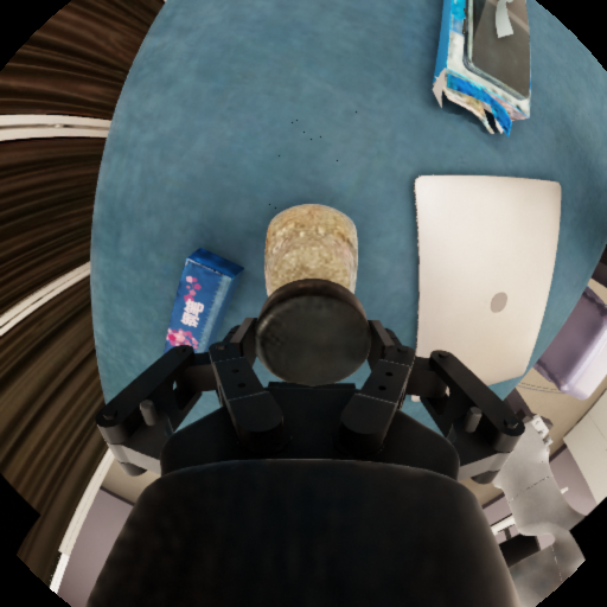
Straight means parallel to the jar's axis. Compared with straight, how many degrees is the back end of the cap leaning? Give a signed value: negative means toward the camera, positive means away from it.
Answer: +3°

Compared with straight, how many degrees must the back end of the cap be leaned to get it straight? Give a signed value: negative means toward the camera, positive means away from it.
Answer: -3°

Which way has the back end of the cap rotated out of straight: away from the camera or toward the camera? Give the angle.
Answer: Away from the camera, 3°

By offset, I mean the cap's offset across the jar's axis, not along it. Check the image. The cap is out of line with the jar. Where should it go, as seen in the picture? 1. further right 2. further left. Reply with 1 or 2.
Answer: 2

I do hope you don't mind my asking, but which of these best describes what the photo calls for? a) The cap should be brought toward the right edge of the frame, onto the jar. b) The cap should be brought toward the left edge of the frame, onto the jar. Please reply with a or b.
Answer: b

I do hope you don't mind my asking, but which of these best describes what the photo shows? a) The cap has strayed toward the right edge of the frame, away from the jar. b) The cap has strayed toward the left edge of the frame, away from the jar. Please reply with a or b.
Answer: a

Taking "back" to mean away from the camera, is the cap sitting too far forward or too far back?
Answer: too far back

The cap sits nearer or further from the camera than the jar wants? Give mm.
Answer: Further, 14 mm.
